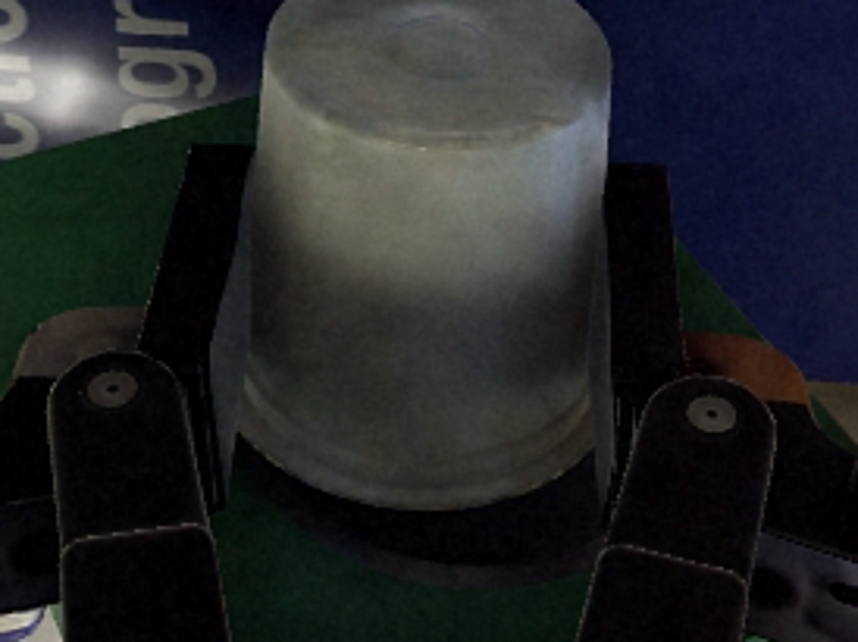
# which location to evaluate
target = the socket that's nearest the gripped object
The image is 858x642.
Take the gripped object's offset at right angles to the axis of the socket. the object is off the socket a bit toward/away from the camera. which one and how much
away, 4 mm
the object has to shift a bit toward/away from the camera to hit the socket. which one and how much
toward, 4 mm
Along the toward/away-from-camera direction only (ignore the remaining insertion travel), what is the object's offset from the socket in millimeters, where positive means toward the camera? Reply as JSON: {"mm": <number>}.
{"mm": -4}
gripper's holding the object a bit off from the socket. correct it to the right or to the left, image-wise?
to the right
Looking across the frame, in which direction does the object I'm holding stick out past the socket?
To the left.
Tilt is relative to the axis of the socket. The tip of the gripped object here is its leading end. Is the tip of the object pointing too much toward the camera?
Yes
